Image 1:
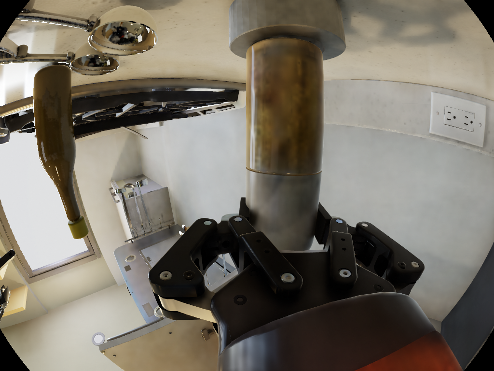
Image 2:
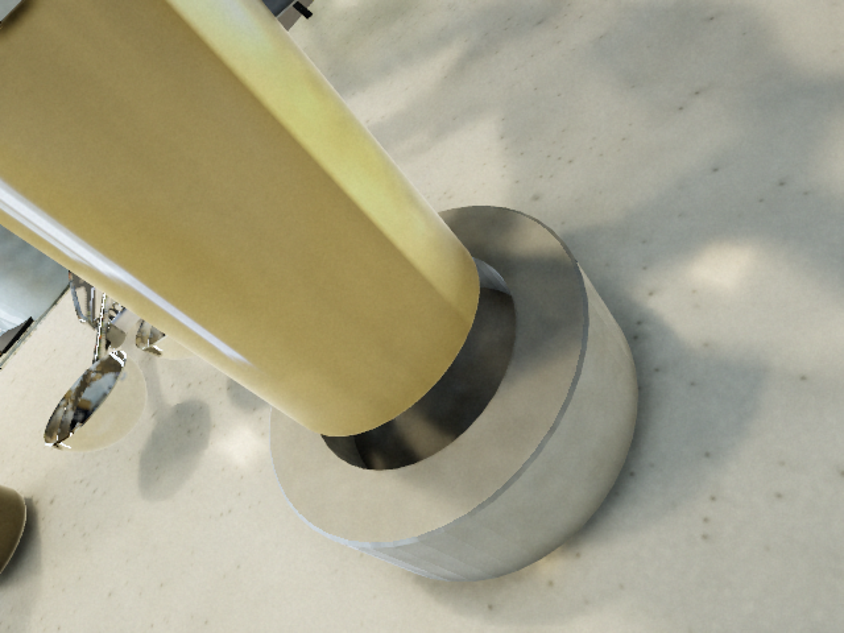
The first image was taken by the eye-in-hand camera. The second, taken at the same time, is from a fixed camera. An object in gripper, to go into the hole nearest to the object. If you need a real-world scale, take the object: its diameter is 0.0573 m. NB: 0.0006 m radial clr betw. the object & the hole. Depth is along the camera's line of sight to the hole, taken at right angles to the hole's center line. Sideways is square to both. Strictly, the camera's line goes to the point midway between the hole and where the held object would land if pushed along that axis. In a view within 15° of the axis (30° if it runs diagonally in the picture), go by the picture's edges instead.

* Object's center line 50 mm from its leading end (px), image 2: x=224, y=189
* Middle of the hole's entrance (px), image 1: x=287, y=49
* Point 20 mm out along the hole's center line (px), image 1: x=288, y=72
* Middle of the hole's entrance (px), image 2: x=406, y=352
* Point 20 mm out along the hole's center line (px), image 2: x=355, y=310
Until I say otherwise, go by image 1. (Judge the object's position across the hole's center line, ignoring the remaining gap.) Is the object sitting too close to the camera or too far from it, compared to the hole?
Too close
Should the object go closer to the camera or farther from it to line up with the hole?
Farther
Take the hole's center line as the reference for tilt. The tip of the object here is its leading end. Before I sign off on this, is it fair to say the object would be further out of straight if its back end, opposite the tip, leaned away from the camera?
No
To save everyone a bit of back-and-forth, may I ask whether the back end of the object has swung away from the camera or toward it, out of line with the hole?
Toward
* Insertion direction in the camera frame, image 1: [-0.03, -0.94, -0.34]
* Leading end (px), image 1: x=284, y=53
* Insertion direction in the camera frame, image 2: [0.54, 0.51, 0.67]
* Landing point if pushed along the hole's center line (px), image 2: x=393, y=342
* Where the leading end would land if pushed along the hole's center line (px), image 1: x=284, y=46
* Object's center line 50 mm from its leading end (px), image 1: x=285, y=115
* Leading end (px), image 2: x=380, y=331
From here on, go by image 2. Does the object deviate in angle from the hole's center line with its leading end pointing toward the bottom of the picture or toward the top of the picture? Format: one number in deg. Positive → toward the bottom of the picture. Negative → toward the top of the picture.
2
